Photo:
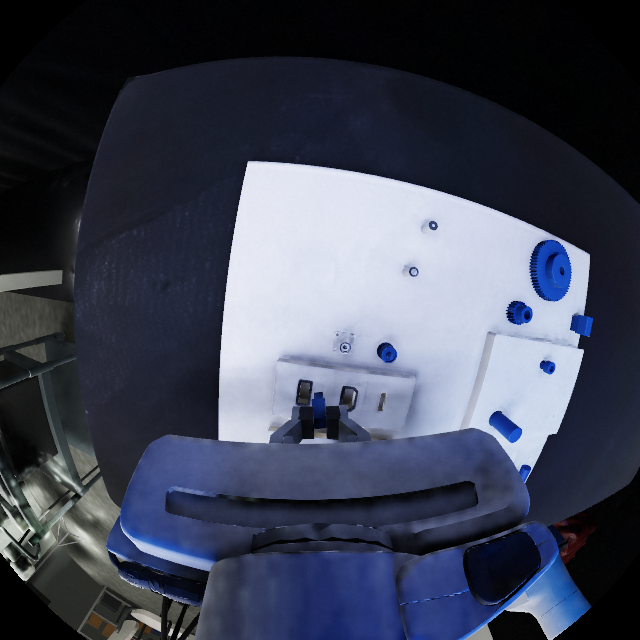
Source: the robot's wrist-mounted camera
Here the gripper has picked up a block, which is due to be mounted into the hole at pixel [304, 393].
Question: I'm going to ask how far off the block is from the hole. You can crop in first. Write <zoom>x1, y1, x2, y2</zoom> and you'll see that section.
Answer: <zoom>250, 350, 350, 450</zoom>
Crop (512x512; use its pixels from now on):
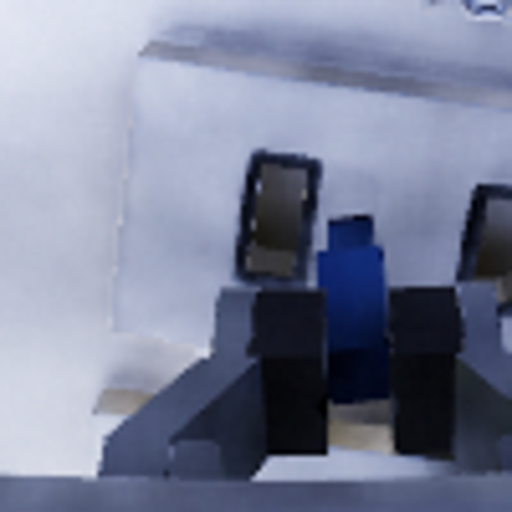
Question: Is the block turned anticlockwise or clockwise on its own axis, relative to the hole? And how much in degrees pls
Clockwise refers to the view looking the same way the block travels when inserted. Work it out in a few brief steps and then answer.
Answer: Across its leading end, its midline runs from (337, 268) to (380, 263)
Matched to the hole, that would run from (337, 263) to (380, 268)
So it's rolled about 16° anticlockwise
Answer: Anticlockwise, 16°
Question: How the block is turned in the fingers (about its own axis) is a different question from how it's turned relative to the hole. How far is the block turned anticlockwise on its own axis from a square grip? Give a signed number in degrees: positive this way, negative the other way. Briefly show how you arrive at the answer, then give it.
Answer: Across its leading end, its midline runs from (337, 268) to (380, 263)
Square in the fingers, that would run from (337, 266) to (380, 265)
So it's rolled about 7° anticlockwise
Answer: 7
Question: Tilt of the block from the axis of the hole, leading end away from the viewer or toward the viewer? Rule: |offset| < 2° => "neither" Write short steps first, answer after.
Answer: Leading end at (358, 266)
20 mm back along its center line: (358, 347)
If it were straight, that would be at (357, 327)
The difference has a component of 20.2 px away from the viewer
At about 6.28 px/mm, that's 20.2 / 6.28 = 3.2 mm
Its rear end leans asin(3.2 / 20) = 9° that way, so its leading end points toward the viewer
Answer: Toward
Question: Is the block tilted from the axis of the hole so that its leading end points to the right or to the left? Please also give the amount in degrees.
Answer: Left, 1°
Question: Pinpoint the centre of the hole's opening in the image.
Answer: (276, 222)
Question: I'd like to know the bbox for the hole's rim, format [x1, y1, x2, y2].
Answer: [245, 162, 309, 279]
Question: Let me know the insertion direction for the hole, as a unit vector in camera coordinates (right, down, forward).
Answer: [0.01, -0.14, 0.99]
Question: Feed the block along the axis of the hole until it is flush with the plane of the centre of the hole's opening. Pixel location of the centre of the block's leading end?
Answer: (359, 230)
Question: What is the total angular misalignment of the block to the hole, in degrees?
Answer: 9°
